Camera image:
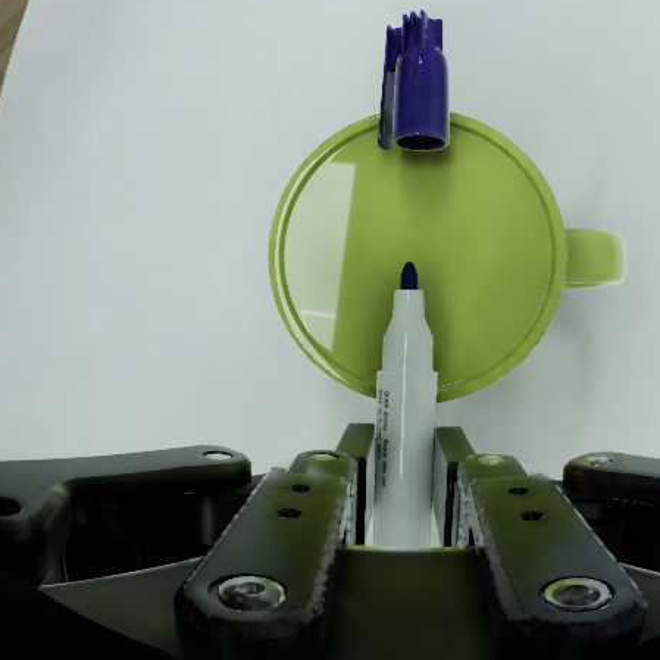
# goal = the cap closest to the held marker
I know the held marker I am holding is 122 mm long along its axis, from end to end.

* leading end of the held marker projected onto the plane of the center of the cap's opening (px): (414, 142)
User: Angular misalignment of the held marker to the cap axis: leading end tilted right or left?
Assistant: left
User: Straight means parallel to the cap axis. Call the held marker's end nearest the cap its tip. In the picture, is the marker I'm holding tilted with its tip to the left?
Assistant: Yes
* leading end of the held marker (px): (409, 261)
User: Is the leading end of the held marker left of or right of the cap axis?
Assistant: left
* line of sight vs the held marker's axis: 84°
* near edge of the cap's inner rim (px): (421, 135)
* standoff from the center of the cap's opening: 31.6 mm
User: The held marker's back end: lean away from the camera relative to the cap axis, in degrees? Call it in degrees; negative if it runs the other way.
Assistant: -1
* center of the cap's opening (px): (420, 143)
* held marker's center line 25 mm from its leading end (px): (407, 358)
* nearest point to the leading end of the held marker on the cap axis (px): (416, 261)
